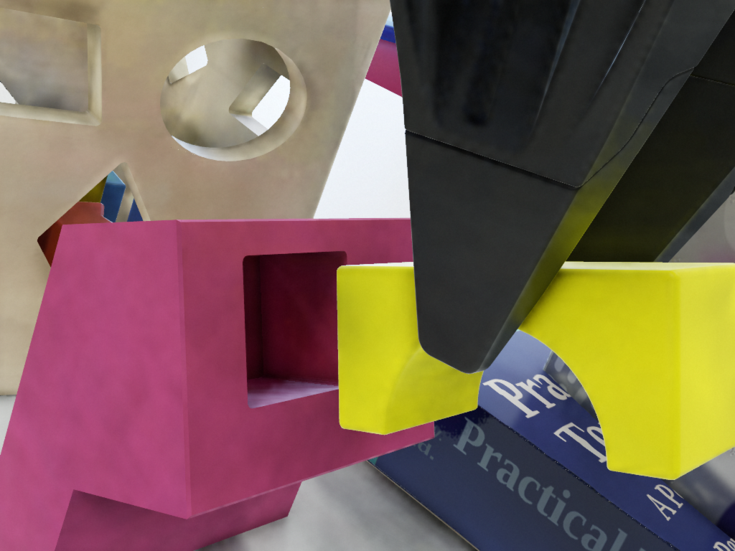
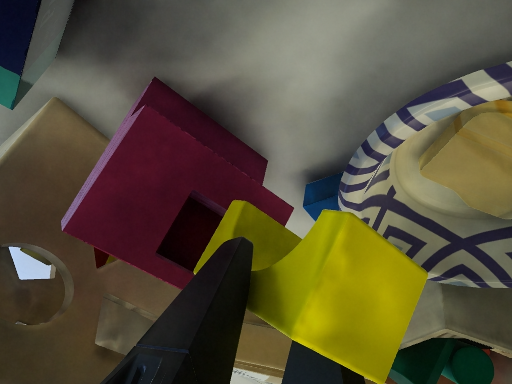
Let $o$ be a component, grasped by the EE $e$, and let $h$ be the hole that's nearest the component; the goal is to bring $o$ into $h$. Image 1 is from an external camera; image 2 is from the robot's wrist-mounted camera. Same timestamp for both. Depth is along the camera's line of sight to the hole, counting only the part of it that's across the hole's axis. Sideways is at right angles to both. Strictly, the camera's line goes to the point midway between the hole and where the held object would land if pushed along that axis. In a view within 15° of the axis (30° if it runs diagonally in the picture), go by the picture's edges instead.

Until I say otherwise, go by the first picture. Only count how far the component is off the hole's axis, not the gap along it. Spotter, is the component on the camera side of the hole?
Yes

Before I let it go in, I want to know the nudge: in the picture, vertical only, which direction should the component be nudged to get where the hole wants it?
Up

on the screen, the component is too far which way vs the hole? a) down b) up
a
